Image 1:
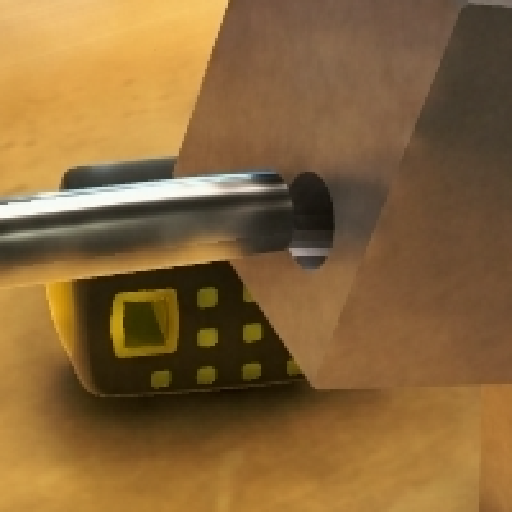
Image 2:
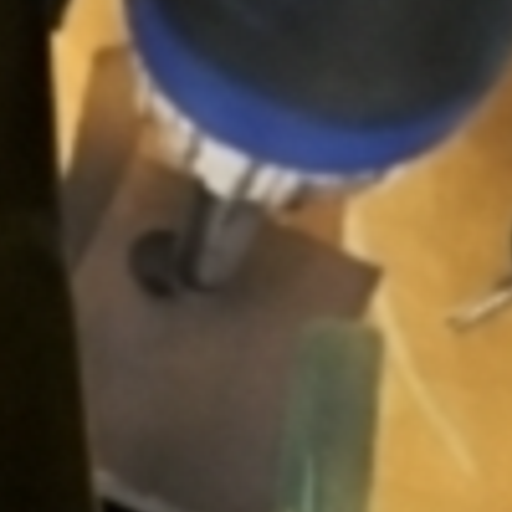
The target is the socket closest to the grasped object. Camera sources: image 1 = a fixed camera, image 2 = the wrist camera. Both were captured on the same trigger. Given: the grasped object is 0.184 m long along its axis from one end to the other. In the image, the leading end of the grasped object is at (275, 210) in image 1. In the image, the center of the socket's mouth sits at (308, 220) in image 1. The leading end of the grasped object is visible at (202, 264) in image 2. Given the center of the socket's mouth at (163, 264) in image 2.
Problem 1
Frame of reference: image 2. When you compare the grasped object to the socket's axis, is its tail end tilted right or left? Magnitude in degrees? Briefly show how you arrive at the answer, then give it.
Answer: Leading end at (202, 264)
50 mm back along its center line: (271, 110)
If it were straight, that would be at (245, 166)
The difference has a component of 23.3 px right
At about 10.11 px/mm, that's 23.3 / 10.11 = 2.3 mm
Its tail end leans asin(2.3 / 50) = 3° that way, so its leading end points left
=> Right, 3°
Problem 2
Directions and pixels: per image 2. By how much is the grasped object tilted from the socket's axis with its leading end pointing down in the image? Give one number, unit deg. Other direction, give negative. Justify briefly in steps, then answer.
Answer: Leading end at (202, 264)
50 mm back along its center line: (271, 110)
If it were straight, that would be at (245, 166)
The difference has a component of 58.6 px up in the image
At about 9.66 px/mm, that's 58.6 / 9.66 = 6.1 mm
Its tail end leans asin(6.1 / 50) = 7° that way, so its leading end points down in the image
=> 7
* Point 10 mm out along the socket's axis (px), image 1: (213, 218)
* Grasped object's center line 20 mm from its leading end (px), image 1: (77, 230)
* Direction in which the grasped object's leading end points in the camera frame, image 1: [0.91, -0.09, 0.40]
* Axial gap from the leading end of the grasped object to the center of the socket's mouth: 0.7 mm
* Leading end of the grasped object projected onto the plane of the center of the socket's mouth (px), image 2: (202, 265)
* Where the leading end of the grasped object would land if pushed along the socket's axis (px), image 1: (282, 210)
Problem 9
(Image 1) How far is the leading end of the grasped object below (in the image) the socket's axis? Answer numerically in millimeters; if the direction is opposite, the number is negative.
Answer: -0.9
